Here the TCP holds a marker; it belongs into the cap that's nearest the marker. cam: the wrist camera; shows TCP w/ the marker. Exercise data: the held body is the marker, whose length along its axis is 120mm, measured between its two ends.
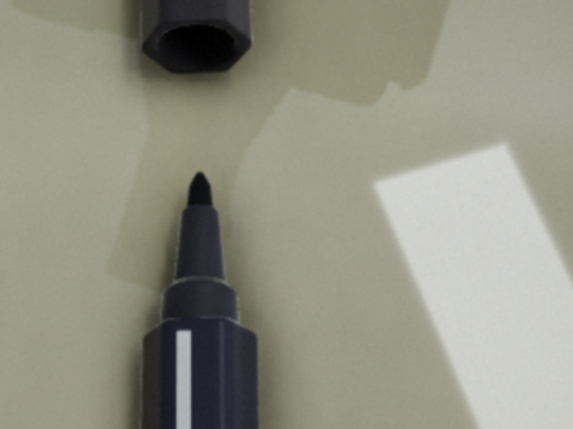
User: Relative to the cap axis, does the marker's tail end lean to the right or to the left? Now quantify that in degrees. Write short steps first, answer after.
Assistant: Leading end at (199, 171)
20 mm back along its center line: (199, 358)
If it were straight, that would be at (203, 358)
The difference has a component of 3.7 px to the left
At about 10.53 px/mm, that's 3.7 / 10.53 = 0.4 mm
Its tail end leans asin(0.4 / 20) = 1° that way, so its leading end points to the right
=> Left, 1°
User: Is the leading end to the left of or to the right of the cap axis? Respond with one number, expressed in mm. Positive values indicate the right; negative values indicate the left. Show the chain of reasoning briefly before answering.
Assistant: Leading end at (199, 171), cap at (196, 48)
Gap along the axis ≈ 13.2 mm
Pushed straight in, it lands at (197, 60)
Its miss has a component of 0.9 px to the right
Scale that way ≈ 9.56 px/mm
Offset = 0.9 / 9.56 = 0.1 mm
=> +0.1
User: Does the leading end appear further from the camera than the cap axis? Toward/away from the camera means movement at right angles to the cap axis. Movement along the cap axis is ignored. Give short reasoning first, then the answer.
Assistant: Leading end at (199, 171), cap at (196, 48)
Gap along the axis ≈ 13.2 mm
Pushed straight in, it lands at (197, 60)
Its miss has a component of 12.5 px further from the camera
Scale that way ≈ 5.32 px/mm
Offset = 12.5 / 5.32 = 2.3 mm
=> Yes
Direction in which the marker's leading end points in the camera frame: [0.00, -0.92, 0.38]
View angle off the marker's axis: 62°
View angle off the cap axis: 57°
